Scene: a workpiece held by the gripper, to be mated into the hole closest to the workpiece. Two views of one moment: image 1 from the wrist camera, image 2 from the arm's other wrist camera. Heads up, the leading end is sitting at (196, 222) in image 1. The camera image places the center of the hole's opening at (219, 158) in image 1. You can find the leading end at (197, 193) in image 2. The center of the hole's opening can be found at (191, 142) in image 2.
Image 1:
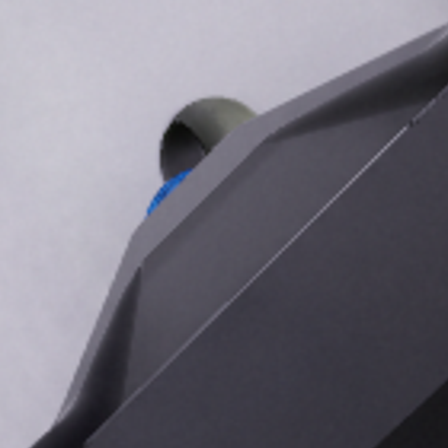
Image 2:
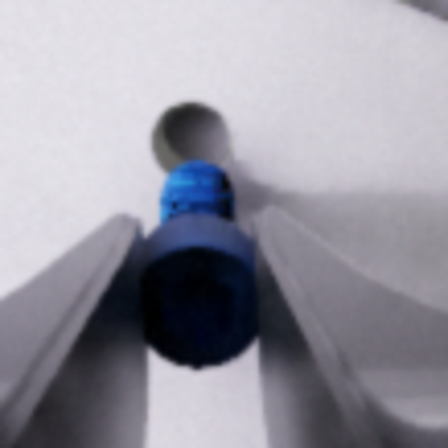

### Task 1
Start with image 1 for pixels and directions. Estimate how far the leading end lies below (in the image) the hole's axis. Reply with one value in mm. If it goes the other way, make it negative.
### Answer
4.4
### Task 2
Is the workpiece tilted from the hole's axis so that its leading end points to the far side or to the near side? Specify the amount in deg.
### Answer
Far side, 6°
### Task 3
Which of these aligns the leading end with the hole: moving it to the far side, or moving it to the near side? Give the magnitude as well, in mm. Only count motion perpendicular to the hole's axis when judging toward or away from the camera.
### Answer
Far side, 3.4 mm
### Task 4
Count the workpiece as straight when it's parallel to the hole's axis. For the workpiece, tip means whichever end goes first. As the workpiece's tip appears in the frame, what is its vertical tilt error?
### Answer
Tip tilted up
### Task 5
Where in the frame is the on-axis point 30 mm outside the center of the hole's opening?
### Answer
(393, 125)
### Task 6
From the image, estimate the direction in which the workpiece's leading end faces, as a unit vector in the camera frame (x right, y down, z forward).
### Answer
[-0.23, -0.05, 0.97]
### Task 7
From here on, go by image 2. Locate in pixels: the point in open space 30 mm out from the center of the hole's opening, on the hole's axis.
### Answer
(170, 189)
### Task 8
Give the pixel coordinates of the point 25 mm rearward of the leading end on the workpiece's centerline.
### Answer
(196, 292)
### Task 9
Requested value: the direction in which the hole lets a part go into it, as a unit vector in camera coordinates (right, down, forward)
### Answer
[0.12, -0.09, 0.99]
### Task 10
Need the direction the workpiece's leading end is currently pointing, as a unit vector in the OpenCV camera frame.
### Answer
[0.06, -0.29, 0.96]
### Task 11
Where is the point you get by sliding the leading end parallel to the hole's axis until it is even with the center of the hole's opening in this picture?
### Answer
(198, 190)
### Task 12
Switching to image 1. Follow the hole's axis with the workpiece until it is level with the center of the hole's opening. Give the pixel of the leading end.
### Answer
(187, 223)
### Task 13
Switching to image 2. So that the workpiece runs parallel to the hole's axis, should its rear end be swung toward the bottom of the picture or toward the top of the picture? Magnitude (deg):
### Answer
Up, 12°
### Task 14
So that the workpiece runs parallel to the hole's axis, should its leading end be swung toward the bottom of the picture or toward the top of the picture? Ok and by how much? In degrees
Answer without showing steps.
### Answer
Down, 12°
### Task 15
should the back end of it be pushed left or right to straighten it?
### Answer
left
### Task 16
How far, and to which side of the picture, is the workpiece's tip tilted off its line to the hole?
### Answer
3° to the left
